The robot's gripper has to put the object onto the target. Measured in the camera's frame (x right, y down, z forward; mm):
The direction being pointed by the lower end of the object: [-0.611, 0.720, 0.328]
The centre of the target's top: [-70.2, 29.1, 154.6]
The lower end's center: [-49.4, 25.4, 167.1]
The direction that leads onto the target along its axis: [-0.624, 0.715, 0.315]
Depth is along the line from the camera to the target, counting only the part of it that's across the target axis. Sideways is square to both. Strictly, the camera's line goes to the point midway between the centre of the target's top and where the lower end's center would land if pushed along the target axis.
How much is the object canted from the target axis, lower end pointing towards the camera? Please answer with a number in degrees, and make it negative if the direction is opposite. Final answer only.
-0.6
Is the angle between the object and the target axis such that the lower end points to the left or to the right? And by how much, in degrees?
0.9° right
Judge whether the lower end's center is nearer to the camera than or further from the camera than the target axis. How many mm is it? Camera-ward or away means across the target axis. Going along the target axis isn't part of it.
14.1 mm further
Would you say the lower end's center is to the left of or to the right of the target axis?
Right
